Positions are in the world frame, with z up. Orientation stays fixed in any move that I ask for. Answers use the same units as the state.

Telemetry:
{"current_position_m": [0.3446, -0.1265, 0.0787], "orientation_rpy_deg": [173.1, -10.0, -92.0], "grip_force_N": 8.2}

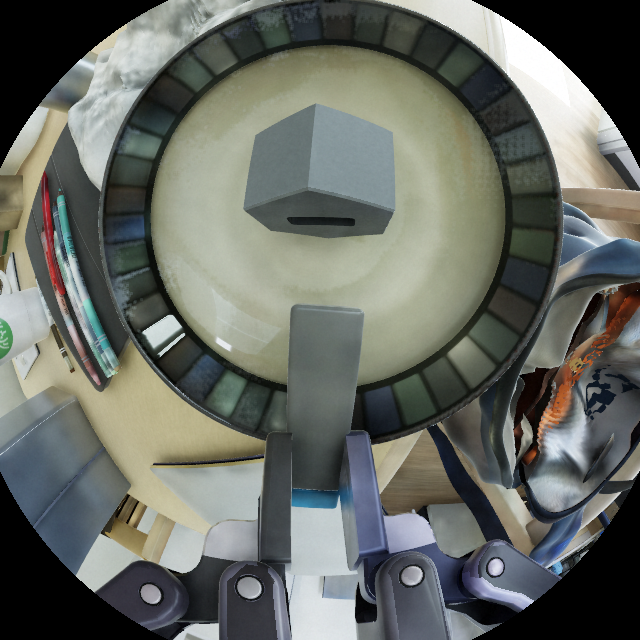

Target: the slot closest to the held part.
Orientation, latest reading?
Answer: [173.1, -10.0, -92.0]

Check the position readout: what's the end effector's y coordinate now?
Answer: -0.1265 m

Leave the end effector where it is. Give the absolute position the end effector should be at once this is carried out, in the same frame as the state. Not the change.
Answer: [0.3446, -0.1265, 0.0787]
